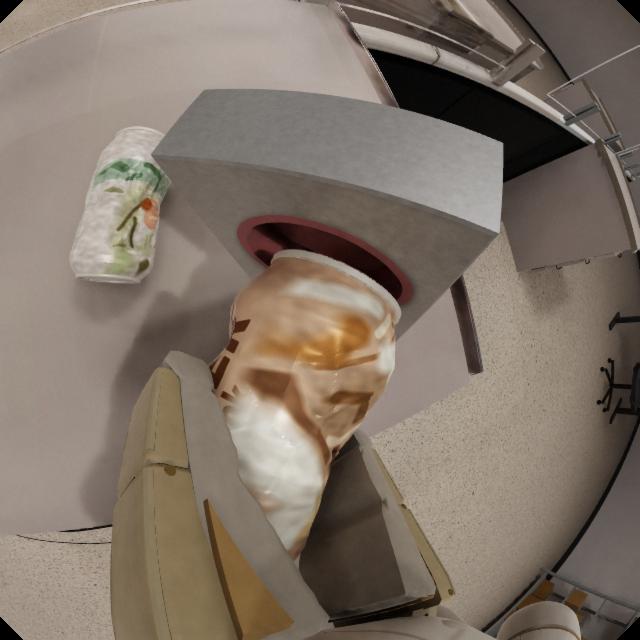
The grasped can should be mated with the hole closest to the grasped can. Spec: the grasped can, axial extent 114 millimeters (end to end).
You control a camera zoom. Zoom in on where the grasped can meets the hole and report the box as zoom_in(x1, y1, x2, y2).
zoom_in(120, 130, 500, 510)
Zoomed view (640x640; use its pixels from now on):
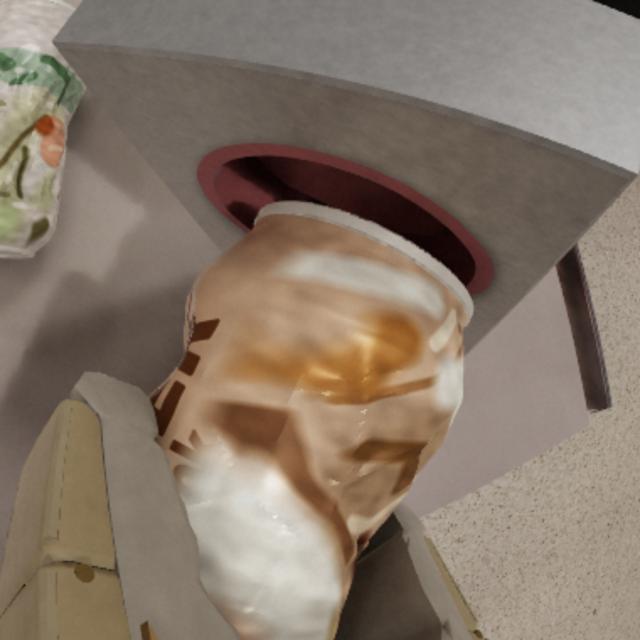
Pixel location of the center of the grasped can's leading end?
(363, 267)
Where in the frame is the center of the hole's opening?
(340, 235)
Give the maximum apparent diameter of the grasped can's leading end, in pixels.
235 px
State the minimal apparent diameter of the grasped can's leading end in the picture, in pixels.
75 px
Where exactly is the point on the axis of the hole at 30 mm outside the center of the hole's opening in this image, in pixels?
(293, 354)
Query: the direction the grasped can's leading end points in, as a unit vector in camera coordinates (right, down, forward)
[0.42, -0.88, 0.19]
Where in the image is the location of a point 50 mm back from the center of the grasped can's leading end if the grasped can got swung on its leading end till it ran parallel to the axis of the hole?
(287, 471)
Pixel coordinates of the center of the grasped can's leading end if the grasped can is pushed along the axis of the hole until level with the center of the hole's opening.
(370, 248)
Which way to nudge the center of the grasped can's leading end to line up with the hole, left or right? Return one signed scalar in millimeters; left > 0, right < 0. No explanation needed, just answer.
7.8
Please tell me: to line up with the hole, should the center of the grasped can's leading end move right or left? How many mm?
left, 7.8 mm
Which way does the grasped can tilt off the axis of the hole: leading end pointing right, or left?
right
